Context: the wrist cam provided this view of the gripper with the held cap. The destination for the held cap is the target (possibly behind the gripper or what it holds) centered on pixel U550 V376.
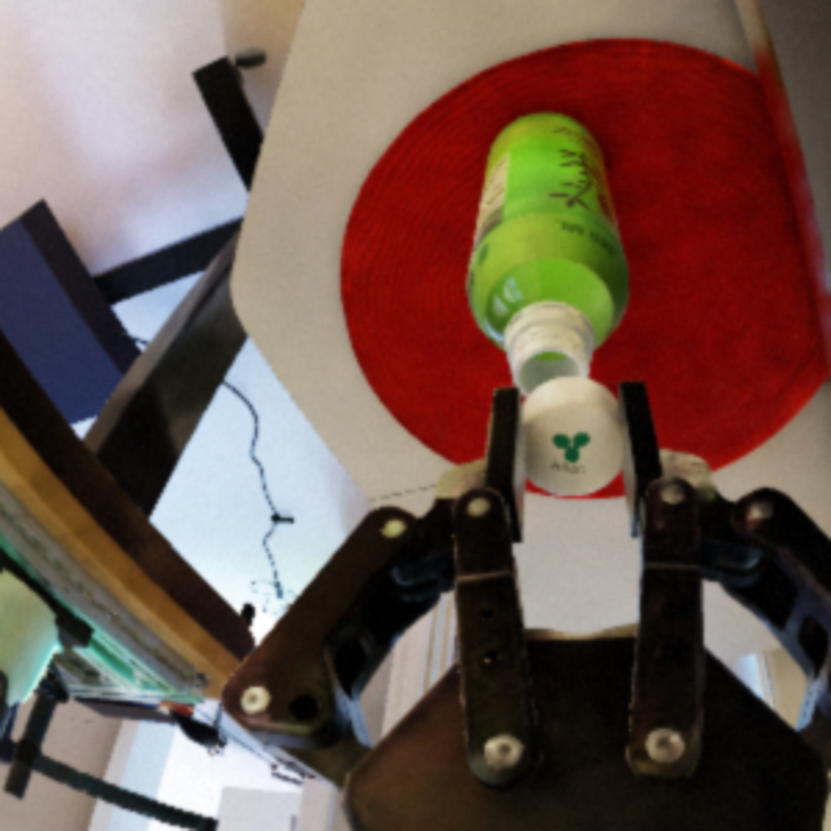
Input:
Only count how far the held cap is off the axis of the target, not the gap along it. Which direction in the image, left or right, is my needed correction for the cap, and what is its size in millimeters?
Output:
Left, 6 mm
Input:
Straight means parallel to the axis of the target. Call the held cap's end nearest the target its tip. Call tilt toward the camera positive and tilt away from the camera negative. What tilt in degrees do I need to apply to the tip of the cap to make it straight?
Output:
+15.4°
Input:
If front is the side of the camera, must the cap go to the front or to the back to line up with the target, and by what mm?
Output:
To the back, 8 mm.
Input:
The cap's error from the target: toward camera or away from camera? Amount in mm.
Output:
Toward camera, 8 mm.
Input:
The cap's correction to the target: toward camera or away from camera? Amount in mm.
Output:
Away from camera, 8 mm.
